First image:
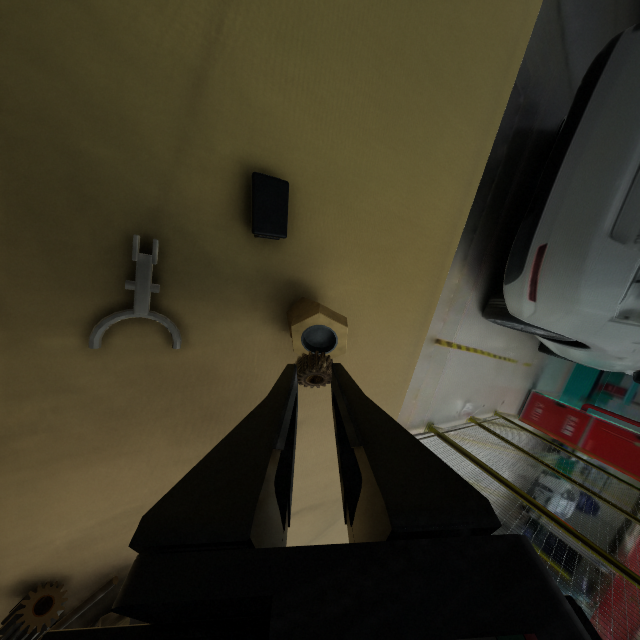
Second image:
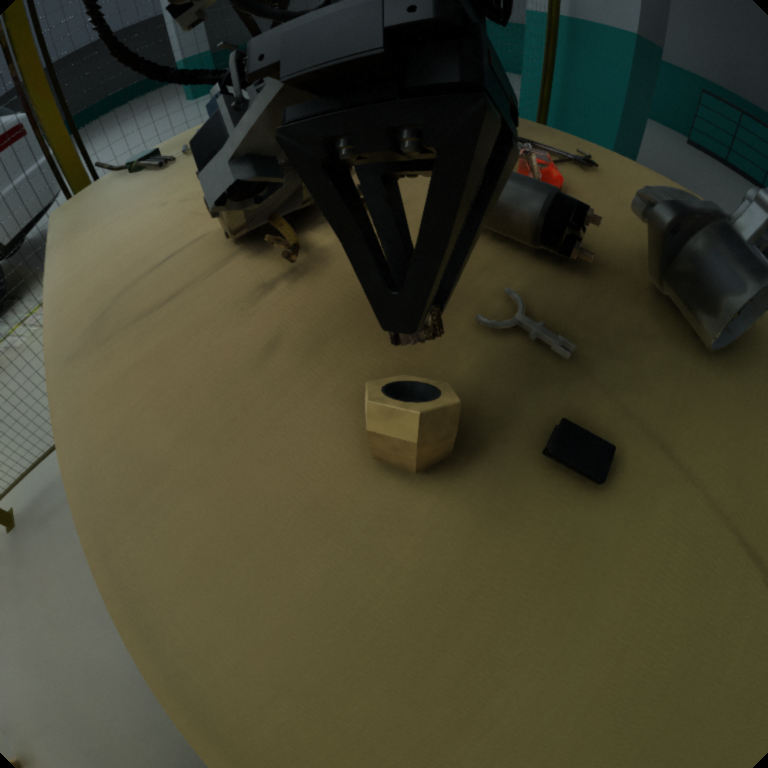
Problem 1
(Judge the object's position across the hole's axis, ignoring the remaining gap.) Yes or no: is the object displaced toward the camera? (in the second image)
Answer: No
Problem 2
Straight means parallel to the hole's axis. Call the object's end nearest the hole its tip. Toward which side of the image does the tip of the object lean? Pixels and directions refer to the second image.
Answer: Right
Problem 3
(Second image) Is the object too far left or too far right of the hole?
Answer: right
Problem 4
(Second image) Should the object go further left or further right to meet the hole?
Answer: left
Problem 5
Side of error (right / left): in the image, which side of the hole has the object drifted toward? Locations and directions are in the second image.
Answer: Right
